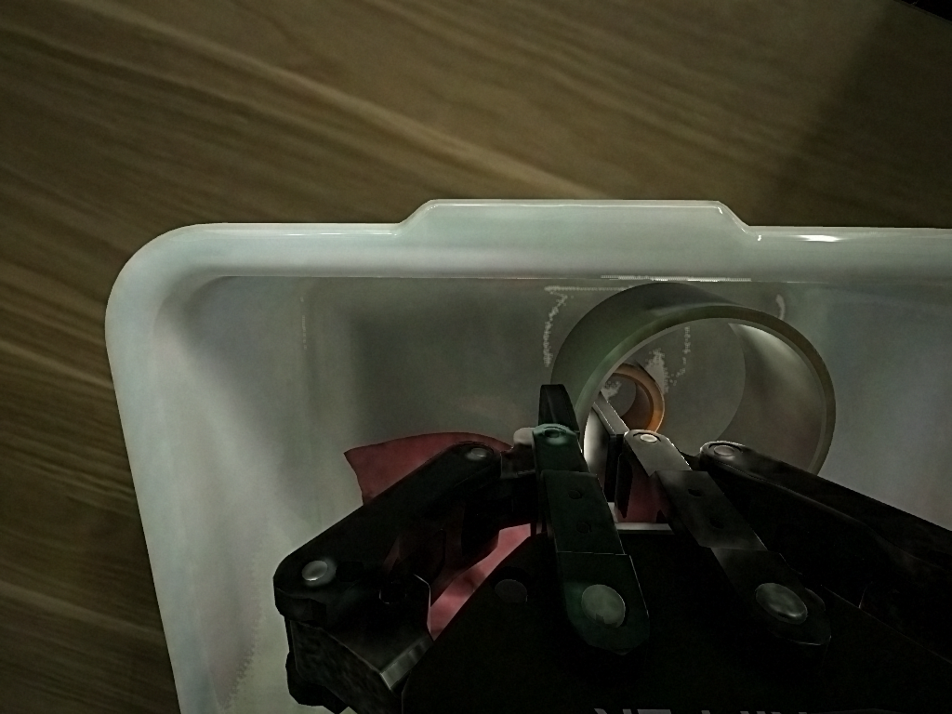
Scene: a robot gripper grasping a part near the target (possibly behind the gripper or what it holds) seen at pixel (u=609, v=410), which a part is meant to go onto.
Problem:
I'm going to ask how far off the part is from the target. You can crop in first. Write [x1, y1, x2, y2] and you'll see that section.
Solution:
[450, 200, 790, 540]
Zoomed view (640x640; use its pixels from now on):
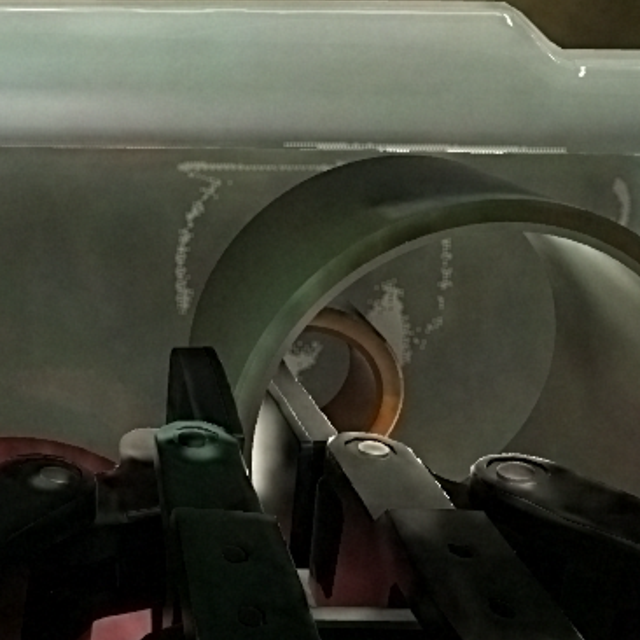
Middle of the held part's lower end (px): [380, 353]
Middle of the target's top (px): [300, 395]
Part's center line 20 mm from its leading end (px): [415, 390]
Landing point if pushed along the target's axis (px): [367, 338]

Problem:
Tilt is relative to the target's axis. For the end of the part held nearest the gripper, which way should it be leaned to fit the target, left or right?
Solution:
left

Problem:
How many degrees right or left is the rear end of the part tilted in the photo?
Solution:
3° right.

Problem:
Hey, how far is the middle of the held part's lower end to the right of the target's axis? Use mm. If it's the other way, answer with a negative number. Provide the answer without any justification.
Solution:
14.1

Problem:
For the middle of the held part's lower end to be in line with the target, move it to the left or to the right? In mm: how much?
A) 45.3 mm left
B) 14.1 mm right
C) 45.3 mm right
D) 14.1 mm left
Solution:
D

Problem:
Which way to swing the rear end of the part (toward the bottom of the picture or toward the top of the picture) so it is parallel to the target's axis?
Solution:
Up

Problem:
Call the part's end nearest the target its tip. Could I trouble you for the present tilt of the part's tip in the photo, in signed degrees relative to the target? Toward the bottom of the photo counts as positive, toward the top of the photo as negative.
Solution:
-2°

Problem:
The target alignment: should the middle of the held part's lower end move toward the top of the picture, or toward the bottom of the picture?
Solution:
Down
